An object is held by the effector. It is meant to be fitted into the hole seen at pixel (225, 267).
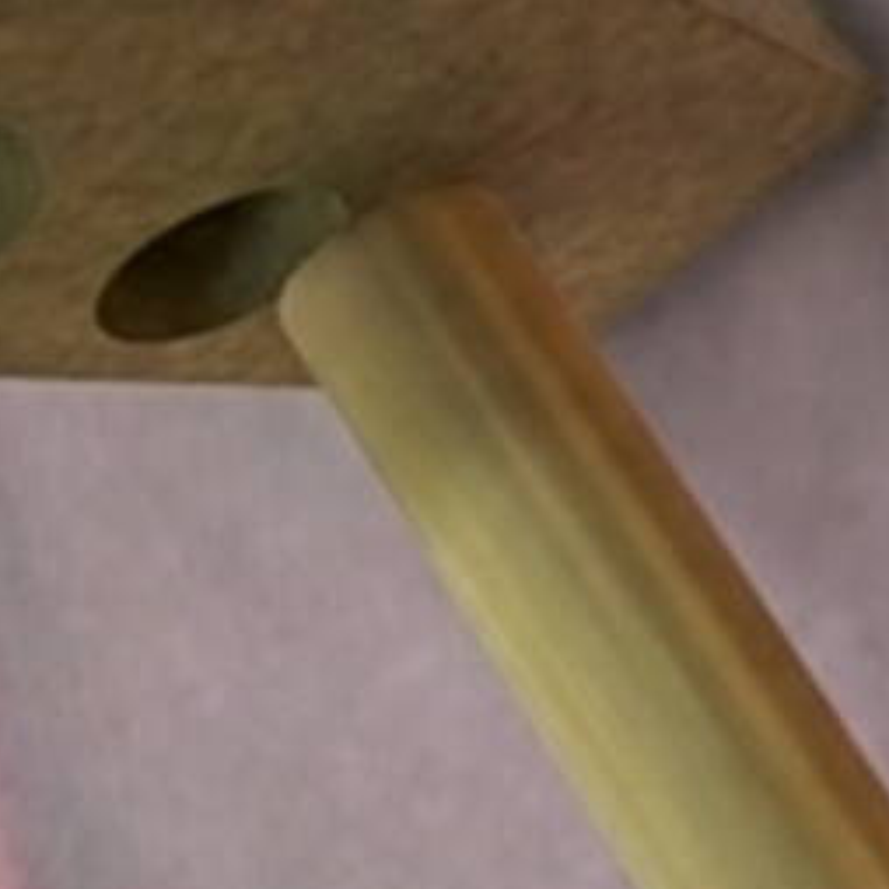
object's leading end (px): [388, 256]
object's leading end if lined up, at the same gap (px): [258, 321]
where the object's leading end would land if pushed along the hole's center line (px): [355, 204]
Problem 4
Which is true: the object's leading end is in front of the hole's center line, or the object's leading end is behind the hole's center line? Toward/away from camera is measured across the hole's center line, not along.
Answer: behind
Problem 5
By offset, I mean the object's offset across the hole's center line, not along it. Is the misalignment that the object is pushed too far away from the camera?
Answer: Yes
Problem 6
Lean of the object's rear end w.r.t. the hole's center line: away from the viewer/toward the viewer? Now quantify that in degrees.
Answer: 0 degrees
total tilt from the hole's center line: 1 degree
